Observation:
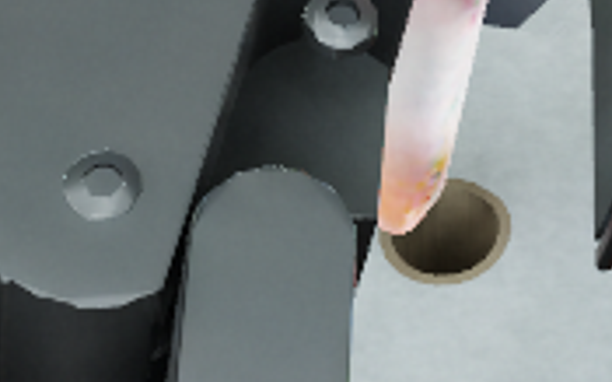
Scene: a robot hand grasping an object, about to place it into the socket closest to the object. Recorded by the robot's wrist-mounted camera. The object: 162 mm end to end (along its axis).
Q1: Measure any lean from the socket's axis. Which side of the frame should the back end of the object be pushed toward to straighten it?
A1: Left
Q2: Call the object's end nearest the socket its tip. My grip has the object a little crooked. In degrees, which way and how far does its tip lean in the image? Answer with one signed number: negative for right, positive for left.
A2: 12°
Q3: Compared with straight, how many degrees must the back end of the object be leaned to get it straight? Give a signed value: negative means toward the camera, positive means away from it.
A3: -6°
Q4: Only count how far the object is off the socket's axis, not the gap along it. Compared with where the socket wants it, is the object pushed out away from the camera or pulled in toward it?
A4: Pulled in
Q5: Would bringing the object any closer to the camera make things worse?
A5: Yes
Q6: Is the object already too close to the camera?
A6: Yes
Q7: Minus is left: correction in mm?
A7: 4.5 mm
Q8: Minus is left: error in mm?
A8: -4.5 mm
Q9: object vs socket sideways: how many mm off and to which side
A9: 4.5 mm, left
